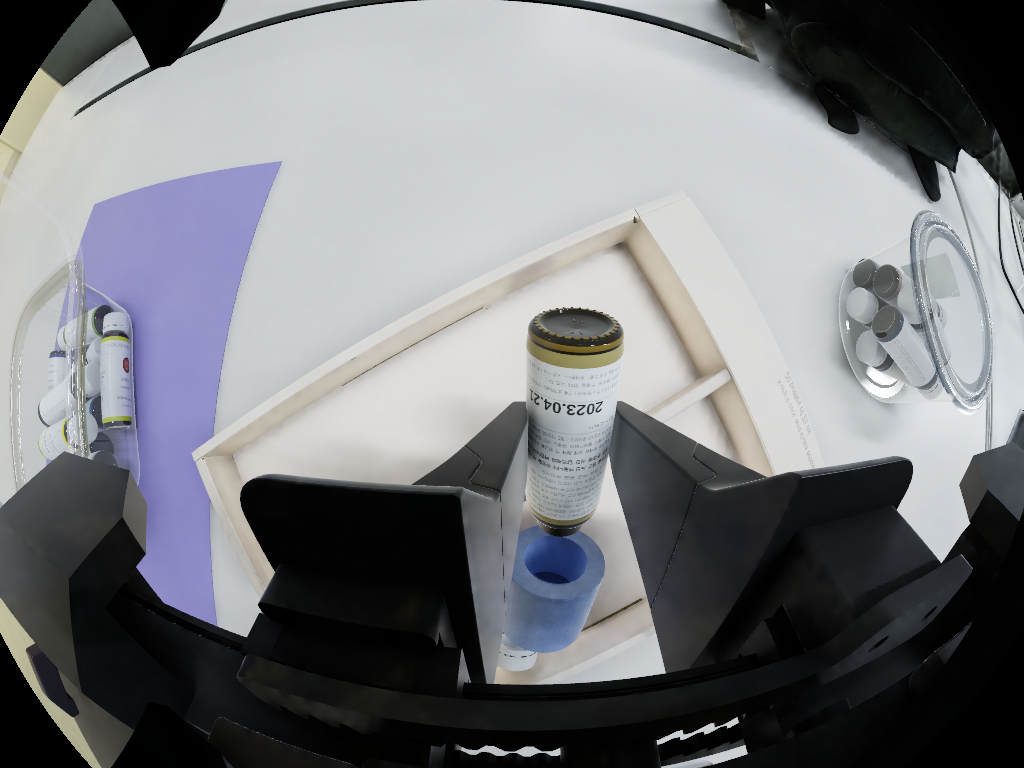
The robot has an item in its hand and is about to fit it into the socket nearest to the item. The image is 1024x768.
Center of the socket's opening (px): (555, 558)
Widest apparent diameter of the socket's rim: 64 px
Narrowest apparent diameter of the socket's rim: 47 px

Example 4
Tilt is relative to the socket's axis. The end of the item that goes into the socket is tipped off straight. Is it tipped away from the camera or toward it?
away

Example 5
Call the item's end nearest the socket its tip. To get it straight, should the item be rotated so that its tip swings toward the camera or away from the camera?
Toward the camera
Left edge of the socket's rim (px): (524, 552)
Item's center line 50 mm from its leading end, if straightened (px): (585, 383)
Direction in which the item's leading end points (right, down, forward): [0.02, 0.86, 0.52]
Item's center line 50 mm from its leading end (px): (571, 393)
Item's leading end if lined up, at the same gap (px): (566, 513)
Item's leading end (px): (560, 518)

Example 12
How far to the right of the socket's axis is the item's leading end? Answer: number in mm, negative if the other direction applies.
-2

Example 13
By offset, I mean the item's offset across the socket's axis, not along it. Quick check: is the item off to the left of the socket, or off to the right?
It's off to the left.

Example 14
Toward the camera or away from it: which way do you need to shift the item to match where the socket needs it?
Away
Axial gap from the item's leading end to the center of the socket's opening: 24 mm

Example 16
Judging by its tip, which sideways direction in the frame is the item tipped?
Right
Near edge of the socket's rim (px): (550, 583)
